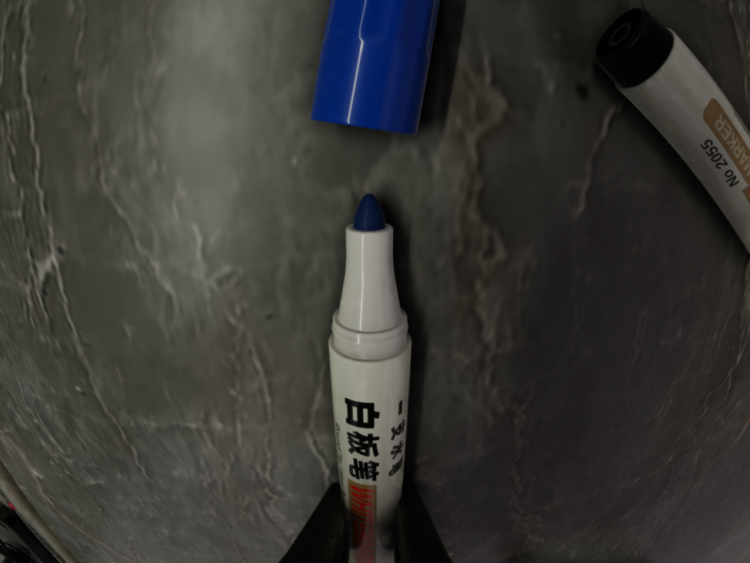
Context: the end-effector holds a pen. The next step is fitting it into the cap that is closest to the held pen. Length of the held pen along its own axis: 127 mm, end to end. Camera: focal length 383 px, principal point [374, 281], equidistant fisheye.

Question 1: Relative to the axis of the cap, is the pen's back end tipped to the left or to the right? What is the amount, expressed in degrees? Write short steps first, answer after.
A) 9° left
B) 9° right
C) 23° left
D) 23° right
Leading end at [369, 193]
50 mm back along its center line: [370, 448]
If it were straight, that would be at [332, 442]
The difference has a component of 39.0 px to the right
At about 4.92 px/mm, that's 39.0 / 4.92 = 7.9 mm
Its back end leans asin(7.9 / 50) = 9° that way, so its leading end points to the left
Answer: B

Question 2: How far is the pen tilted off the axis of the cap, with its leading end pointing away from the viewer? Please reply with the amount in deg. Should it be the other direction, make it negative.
1
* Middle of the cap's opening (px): [363, 126]
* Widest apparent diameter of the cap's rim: 93 px
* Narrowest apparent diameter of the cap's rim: 2 px
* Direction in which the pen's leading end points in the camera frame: [0.00, -0.92, -0.39]
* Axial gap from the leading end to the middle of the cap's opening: 9.3 mm
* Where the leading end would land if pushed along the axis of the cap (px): [379, 128]
